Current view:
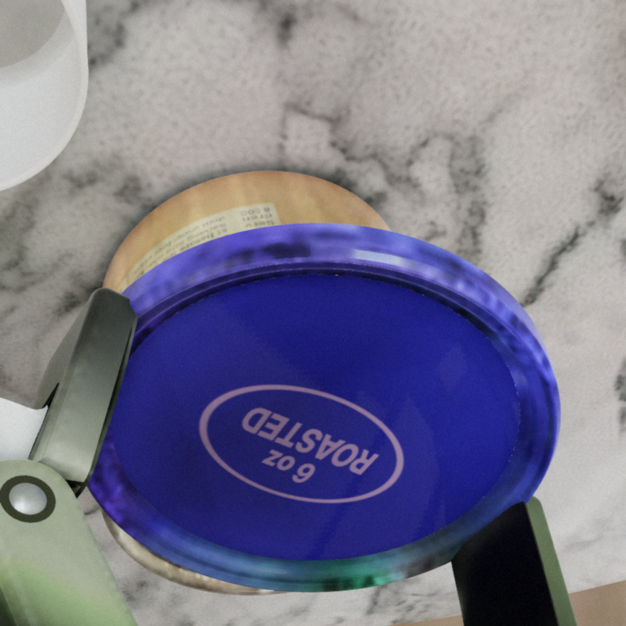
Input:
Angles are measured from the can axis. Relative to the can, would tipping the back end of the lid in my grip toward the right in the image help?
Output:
Yes
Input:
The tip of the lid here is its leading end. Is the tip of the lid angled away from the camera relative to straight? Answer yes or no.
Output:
yes
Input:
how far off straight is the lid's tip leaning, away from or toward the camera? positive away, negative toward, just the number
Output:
+2°
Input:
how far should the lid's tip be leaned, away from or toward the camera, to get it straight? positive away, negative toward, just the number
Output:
-2°
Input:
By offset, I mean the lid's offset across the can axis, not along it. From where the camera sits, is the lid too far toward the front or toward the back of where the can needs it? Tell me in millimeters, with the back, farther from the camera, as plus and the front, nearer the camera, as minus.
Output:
-25.8 mm
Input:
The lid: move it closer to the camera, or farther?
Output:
Farther
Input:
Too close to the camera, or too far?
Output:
Too close.
